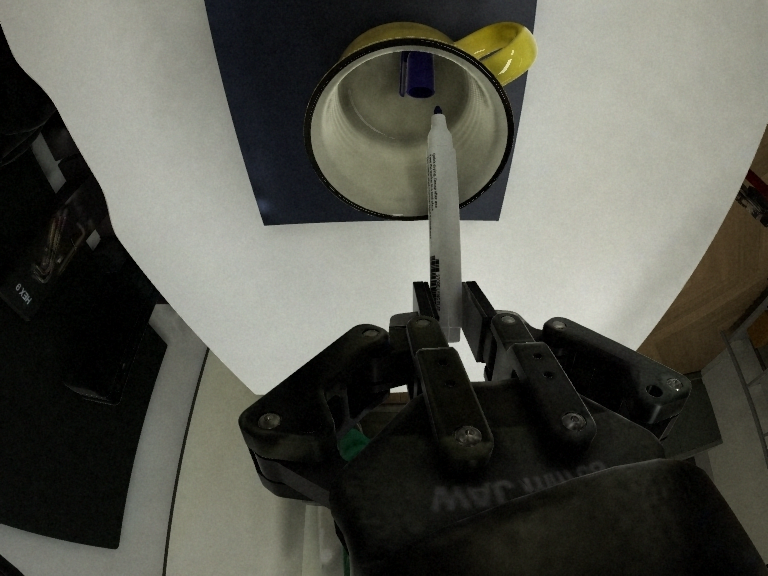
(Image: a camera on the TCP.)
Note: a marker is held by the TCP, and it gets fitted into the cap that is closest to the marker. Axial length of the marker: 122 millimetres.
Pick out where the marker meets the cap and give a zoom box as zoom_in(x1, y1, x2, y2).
zoom_in(390, 60, 490, 160)
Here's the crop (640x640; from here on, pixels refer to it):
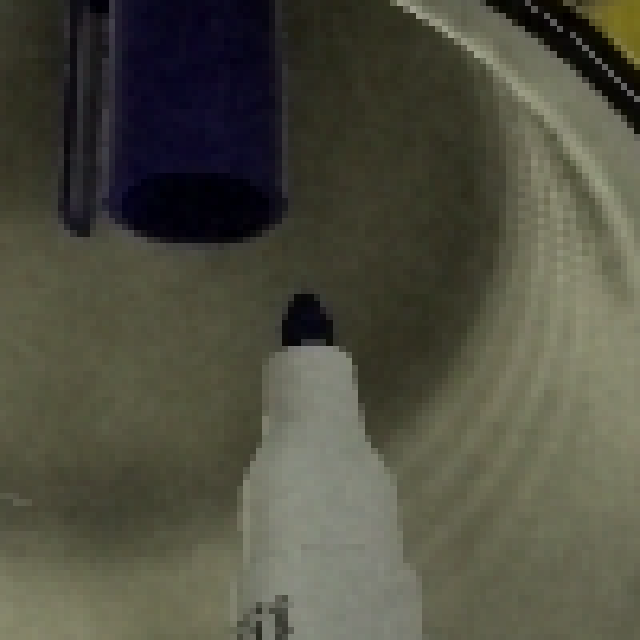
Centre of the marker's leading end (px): (304, 293)
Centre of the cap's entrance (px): (195, 207)
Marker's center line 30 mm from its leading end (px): (325, 605)
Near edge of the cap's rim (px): (193, 170)

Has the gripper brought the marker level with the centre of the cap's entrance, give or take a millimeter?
No
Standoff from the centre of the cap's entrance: 0.010 m
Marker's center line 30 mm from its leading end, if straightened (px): (305, 623)
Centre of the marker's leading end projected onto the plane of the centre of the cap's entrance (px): (303, 192)

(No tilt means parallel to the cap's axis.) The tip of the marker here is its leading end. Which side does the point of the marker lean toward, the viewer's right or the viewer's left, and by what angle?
The viewer's left, 3°

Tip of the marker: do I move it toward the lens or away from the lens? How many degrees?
Toward the lens, 7°
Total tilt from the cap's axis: 8°
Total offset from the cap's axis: 0.010 m
